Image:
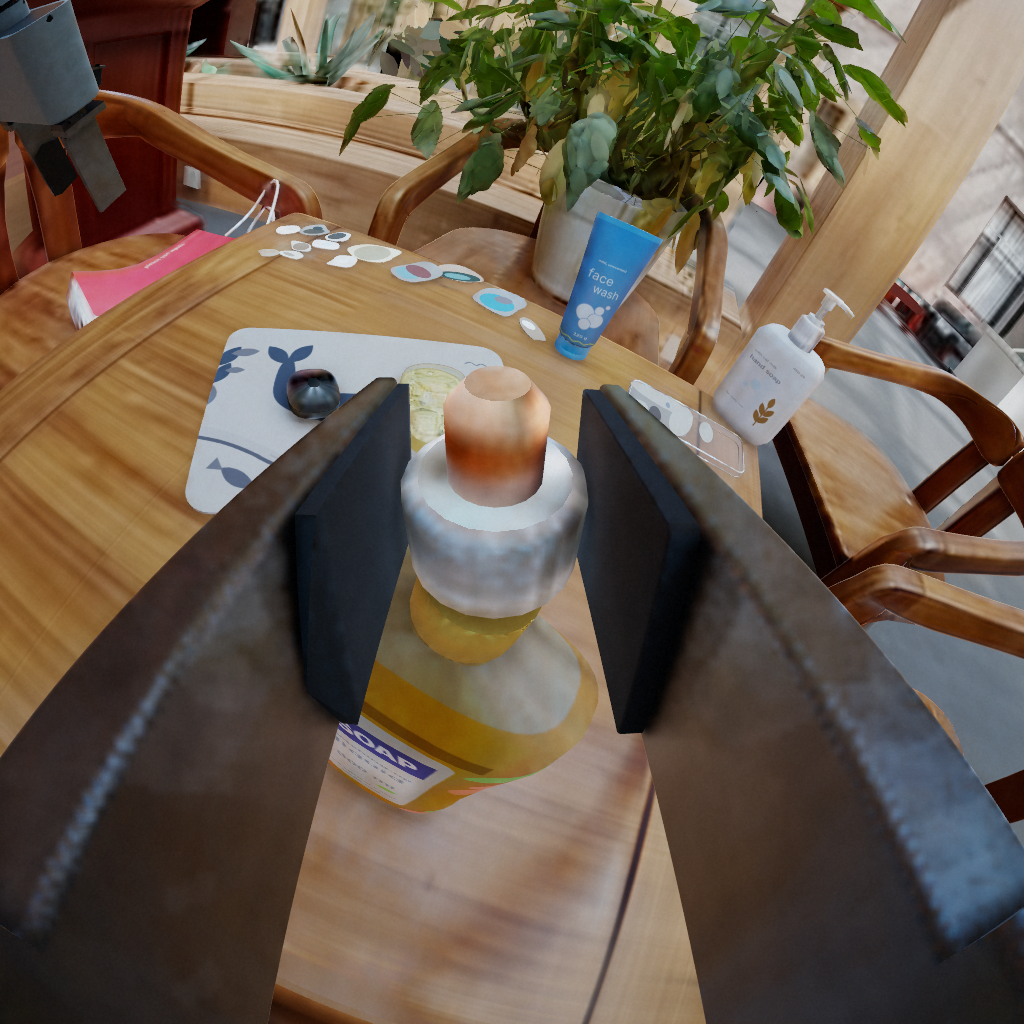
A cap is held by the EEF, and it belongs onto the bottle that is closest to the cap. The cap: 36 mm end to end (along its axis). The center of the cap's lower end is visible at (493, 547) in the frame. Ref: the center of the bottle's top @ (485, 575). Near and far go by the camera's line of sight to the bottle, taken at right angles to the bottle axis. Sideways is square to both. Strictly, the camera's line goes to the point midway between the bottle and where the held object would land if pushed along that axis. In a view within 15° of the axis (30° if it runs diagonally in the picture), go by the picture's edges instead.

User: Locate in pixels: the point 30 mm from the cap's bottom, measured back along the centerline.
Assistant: (496, 417)

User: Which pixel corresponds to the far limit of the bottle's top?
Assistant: (509, 531)

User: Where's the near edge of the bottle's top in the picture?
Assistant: (458, 627)

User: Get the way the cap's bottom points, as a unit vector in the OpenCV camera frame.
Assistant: [-0.04, 0.68, 0.73]

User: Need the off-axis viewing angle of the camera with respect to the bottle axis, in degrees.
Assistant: 34 deg

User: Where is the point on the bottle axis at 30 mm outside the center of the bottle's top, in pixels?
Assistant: (540, 475)

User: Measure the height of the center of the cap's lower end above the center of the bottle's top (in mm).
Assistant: 5 mm

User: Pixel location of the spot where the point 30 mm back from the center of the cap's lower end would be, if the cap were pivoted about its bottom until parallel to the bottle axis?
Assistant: (552, 436)

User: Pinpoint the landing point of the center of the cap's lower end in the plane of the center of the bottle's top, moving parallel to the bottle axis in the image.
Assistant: (485, 562)

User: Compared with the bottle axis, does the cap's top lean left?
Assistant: yes

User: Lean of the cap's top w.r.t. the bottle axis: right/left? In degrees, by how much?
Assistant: left, 16 deg

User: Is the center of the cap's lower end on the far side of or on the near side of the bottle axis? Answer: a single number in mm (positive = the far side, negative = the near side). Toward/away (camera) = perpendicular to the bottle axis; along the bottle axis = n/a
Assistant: 3

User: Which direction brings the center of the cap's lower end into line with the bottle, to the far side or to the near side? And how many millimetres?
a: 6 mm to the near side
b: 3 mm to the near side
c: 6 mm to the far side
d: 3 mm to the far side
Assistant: b
